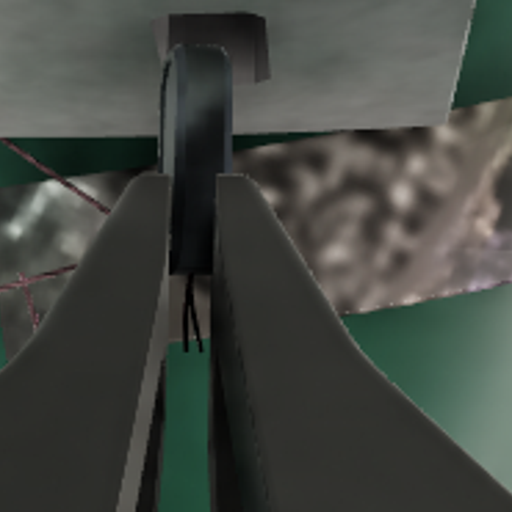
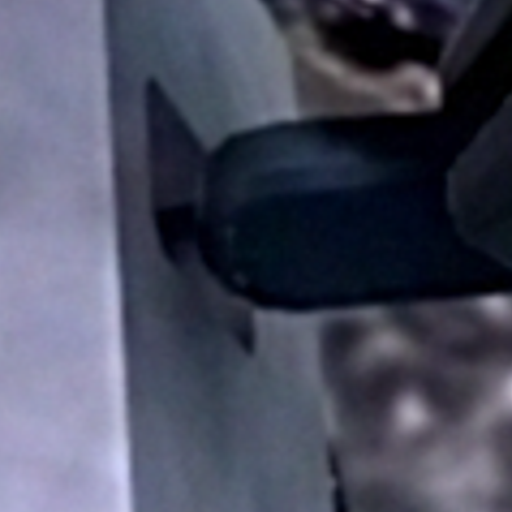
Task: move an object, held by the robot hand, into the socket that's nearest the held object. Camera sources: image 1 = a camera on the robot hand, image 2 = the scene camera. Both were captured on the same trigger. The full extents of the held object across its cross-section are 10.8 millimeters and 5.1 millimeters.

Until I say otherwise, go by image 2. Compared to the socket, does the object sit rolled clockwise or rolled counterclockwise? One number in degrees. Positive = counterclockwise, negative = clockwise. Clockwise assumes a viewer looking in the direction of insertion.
-16
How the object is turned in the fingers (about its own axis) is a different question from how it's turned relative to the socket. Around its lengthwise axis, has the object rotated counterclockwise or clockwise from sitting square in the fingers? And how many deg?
Clockwise, 10°
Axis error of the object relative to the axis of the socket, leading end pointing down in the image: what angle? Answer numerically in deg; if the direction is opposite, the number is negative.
-7
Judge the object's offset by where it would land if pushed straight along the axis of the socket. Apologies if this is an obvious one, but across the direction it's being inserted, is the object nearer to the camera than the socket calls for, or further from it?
nearer
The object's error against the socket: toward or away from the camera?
Toward
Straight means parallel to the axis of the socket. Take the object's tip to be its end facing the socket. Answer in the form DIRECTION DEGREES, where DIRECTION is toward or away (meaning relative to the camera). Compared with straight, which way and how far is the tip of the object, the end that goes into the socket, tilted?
toward 9
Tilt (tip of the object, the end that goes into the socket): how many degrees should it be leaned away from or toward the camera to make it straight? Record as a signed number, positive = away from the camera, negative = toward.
9°
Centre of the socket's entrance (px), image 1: [213, 51]
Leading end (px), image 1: [195, 46]
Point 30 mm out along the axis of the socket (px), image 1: [209, 361]
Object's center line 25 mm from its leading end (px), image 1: [189, 313]
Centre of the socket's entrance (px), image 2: [203, 221]
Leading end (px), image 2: [199, 226]
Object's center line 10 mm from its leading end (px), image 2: [391, 211]
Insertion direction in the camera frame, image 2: [-0.98, 0.19, 0.06]
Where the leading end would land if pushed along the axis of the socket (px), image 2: [191, 228]
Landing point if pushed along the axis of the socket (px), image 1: [195, 42]
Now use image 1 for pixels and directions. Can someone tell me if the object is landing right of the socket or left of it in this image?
It's landing left of it.
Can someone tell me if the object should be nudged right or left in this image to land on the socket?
It should be nudged right.
